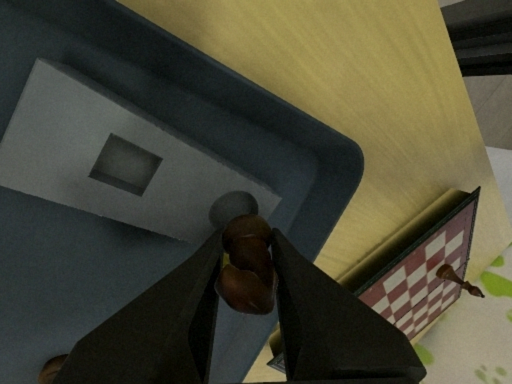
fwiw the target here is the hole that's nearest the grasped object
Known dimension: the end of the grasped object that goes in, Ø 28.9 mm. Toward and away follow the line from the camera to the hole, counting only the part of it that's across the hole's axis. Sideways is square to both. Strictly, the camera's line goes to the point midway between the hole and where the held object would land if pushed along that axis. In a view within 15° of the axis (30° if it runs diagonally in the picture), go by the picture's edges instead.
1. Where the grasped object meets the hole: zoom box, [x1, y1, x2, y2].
[150, 130, 380, 360]
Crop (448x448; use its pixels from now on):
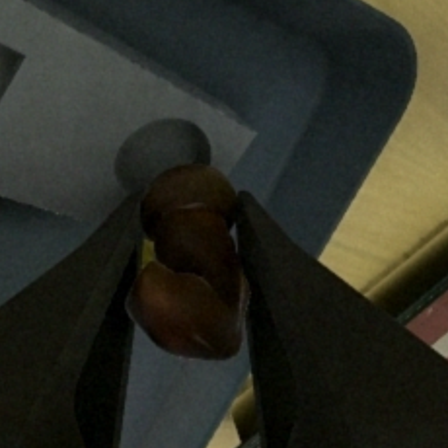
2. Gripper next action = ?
Tilt the grasped object's back end 13 degrees to the right, pivoting on its leading end. Shift the grasped object 8 mm toward the viewer. Then push it straight in.
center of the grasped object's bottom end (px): [187, 200]
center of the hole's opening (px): [164, 163]
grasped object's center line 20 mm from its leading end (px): [197, 252]
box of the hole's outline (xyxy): [113, 118, 211, 205]
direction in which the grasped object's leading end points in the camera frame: [-0.16, -0.50, 0.85]
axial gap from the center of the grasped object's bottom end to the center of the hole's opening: 10 mm
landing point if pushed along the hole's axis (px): [176, 181]
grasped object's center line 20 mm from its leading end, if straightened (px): [213, 244]
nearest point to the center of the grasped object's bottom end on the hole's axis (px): [175, 182]
